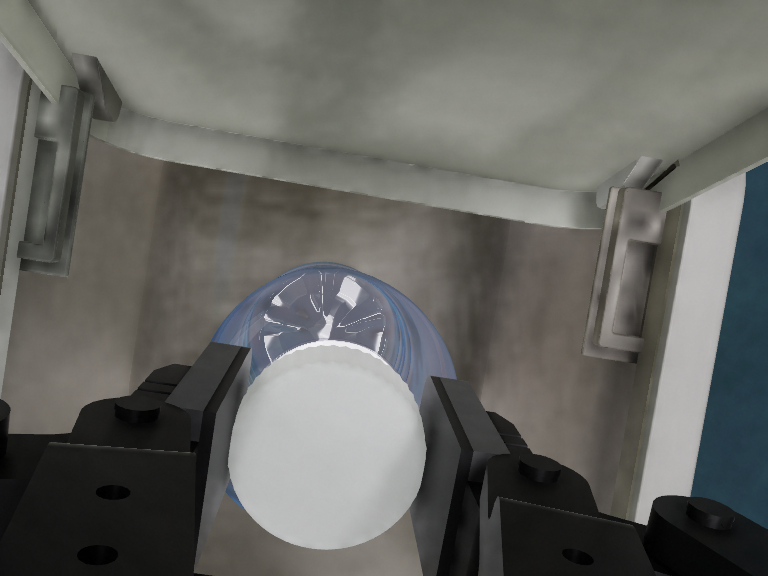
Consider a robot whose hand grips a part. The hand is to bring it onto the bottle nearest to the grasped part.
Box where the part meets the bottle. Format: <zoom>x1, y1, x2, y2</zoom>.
<zoom>160, 216, 520, 576</zoom>
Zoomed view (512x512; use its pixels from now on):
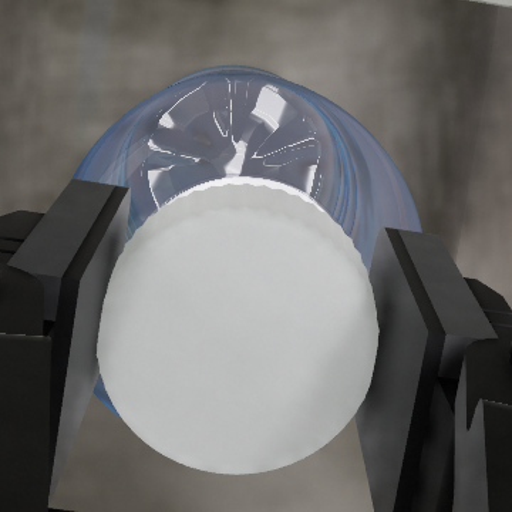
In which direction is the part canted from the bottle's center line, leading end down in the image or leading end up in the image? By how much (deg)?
7° up
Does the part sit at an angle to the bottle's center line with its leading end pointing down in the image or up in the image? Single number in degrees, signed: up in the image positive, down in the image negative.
7
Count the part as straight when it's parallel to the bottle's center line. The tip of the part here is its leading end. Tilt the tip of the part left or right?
Left
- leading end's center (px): [240, 311]
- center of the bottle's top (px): [240, 295]
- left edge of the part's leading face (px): [105, 312]
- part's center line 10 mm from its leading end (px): [238, 344]
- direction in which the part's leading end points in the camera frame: [-0.05, -0.18, 0.98]
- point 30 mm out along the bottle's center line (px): [246, 364]
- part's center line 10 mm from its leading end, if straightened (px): [242, 333]
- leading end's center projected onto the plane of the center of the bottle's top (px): [239, 296]
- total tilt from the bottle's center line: 8°
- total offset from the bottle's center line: 0.2 mm
